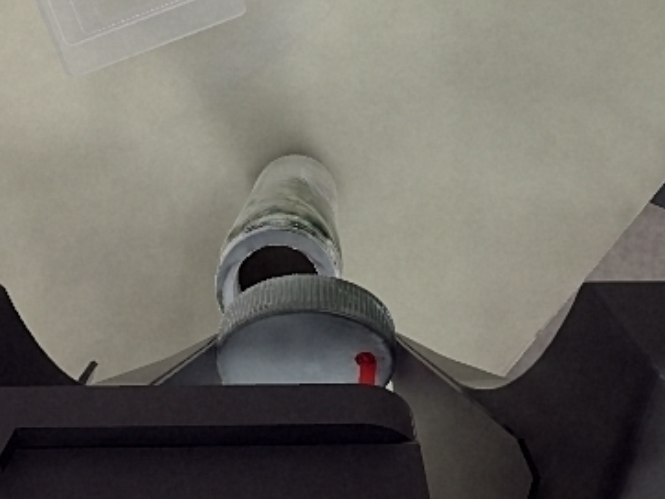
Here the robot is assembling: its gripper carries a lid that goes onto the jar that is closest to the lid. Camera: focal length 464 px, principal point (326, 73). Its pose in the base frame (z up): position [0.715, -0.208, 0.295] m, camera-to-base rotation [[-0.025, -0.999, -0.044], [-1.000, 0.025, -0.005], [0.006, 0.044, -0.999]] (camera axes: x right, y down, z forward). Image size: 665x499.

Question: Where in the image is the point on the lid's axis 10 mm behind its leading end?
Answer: (306, 365)

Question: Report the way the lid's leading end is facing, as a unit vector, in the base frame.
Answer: [0.42, -0.01, -0.91]

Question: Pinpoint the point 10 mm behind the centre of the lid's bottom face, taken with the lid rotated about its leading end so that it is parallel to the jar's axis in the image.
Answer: (306, 353)

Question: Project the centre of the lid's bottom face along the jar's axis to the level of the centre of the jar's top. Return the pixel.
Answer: (310, 285)

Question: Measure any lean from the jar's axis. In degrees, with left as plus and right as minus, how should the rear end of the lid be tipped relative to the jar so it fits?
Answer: +3°

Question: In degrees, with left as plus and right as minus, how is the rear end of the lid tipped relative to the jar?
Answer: -3°

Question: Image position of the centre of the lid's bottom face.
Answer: (307, 331)

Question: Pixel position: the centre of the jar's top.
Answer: (277, 289)

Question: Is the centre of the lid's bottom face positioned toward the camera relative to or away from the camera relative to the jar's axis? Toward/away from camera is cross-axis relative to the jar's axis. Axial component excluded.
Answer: toward

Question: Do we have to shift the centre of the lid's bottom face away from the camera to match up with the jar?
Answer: yes

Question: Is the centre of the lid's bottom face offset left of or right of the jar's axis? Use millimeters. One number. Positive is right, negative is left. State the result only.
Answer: 11.8

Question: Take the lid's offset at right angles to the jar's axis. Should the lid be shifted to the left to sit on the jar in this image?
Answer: Yes

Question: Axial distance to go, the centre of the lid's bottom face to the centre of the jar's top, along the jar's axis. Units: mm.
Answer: 28.1 mm

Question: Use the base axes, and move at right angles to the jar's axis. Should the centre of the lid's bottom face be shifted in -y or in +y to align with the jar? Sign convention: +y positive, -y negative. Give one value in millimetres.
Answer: 12.1

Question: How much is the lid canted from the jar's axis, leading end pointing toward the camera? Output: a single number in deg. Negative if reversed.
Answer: 25
